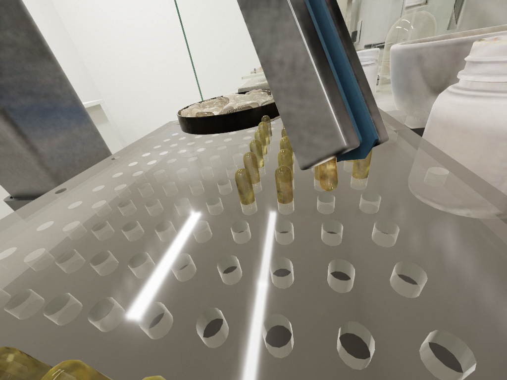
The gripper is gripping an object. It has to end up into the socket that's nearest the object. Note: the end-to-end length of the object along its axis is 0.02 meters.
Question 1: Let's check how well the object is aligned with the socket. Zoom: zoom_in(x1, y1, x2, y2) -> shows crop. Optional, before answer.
zoom_in(280, 130, 380, 230)
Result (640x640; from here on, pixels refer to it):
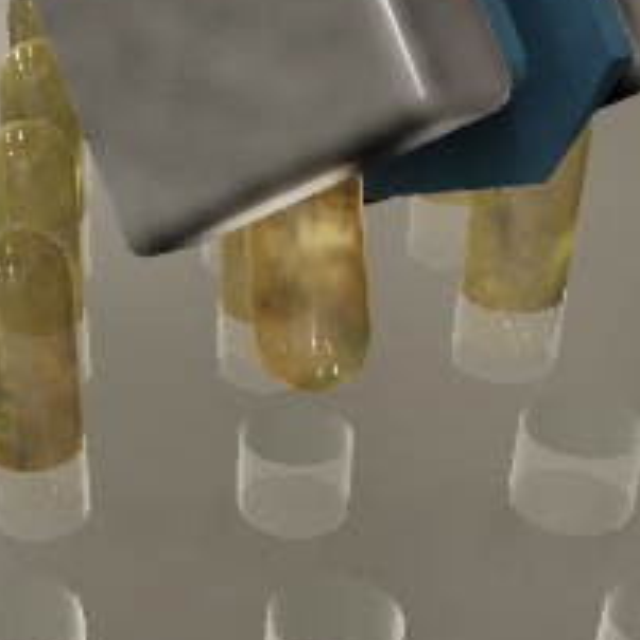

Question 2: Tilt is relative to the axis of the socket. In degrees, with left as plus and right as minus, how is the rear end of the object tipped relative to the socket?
+7°

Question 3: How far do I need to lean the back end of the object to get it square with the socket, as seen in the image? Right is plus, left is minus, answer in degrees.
7°

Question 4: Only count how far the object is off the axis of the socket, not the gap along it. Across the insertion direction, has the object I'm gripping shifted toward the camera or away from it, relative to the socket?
It has shifted toward the camera.

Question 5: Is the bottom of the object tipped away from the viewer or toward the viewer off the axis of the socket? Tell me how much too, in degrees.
Toward, 22°

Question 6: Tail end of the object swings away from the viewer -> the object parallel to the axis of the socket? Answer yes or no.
No

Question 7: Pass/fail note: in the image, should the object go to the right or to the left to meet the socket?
To the left

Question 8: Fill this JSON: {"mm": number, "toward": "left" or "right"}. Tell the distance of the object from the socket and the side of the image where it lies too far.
{"mm": 1.0, "toward": "right"}

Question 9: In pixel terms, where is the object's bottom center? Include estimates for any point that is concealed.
(316, 392)

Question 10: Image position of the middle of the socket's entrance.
(295, 433)

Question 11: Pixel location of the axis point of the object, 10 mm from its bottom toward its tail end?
(303, 215)

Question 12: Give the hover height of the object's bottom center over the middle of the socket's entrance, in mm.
3.9 mm

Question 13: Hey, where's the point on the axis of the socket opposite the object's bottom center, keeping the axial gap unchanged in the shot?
(297, 378)

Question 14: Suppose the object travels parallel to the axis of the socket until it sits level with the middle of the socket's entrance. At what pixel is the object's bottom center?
(313, 448)
